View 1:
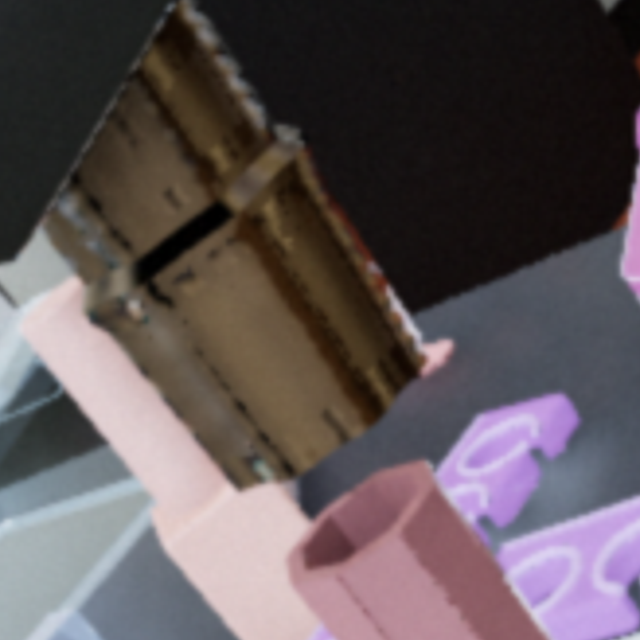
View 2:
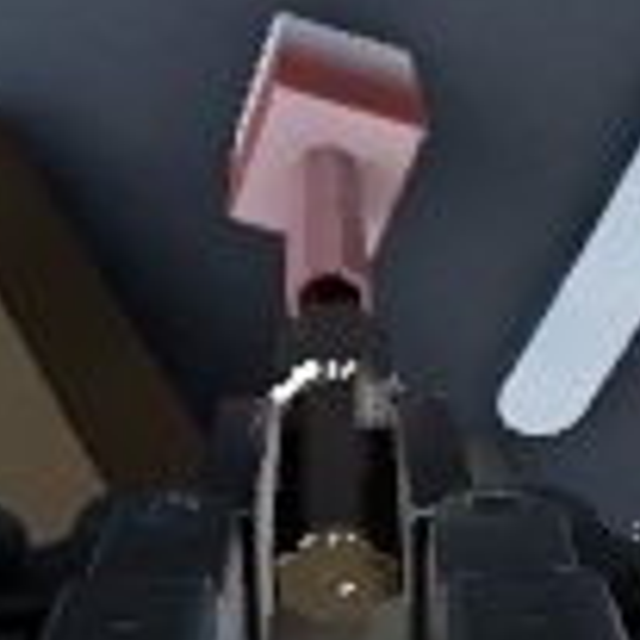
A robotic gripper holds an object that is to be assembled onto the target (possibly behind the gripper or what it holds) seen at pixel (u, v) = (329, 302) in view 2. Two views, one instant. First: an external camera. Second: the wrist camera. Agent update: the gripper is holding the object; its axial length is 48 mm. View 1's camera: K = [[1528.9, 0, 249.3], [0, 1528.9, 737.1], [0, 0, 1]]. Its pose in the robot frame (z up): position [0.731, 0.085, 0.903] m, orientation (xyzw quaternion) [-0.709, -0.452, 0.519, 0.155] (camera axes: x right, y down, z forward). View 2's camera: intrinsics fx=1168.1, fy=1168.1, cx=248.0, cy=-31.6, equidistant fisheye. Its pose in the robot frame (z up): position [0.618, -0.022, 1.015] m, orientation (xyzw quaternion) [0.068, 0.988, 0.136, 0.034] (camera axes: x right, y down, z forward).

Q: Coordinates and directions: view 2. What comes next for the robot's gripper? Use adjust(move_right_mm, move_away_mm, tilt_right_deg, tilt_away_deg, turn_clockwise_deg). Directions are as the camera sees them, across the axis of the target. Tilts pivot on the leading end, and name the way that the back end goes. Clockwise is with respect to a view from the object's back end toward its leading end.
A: adjust(-0.5, -2.8, 0, -1, 0)
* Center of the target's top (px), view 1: (358, 521)
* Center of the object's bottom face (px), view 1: (327, 412)
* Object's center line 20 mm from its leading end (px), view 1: (153, 167)
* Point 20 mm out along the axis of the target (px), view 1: (189, 297)
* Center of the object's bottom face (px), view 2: (333, 346)
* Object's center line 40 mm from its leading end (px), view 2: (338, 535)
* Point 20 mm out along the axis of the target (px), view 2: (331, 379)
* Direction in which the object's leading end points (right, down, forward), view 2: [0.05, -0.29, 0.96]
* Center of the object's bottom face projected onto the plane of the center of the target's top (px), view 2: (333, 317)
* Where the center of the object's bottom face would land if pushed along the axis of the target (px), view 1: (390, 497)
